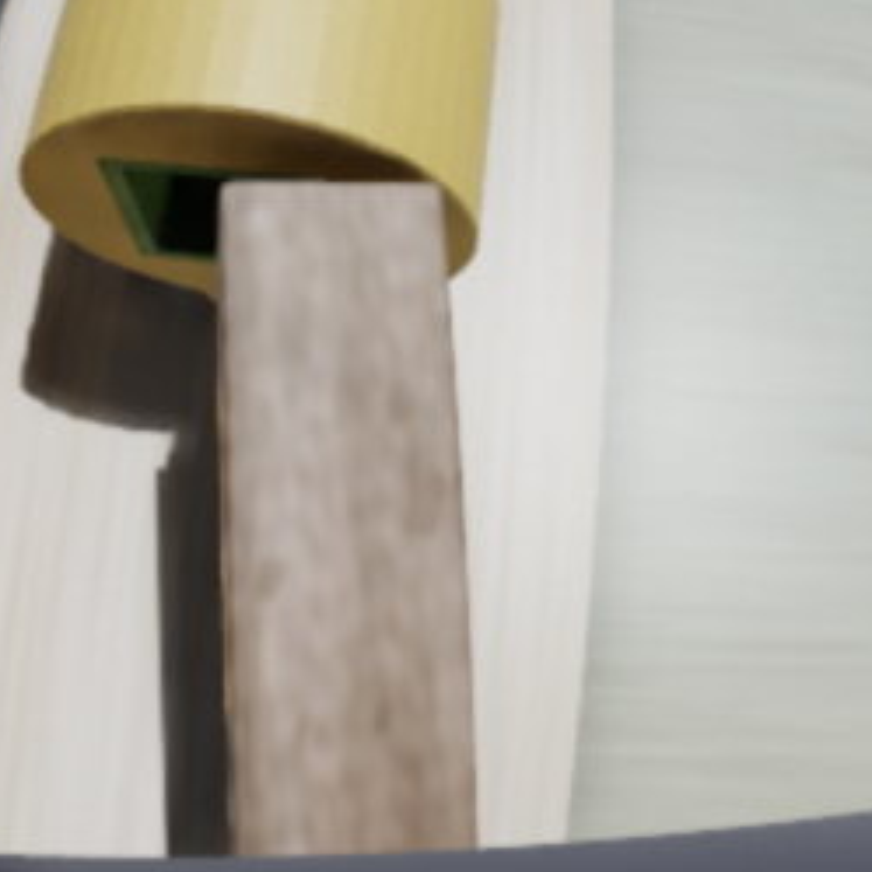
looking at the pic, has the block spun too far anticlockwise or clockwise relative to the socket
clockwise
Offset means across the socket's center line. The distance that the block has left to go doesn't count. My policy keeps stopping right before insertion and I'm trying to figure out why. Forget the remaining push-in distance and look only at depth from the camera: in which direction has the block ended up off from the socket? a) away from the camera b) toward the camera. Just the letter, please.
b
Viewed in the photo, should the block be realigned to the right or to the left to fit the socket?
Left
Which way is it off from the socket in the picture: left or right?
Right
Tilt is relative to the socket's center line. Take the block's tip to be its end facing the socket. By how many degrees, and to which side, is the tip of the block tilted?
10° to the left
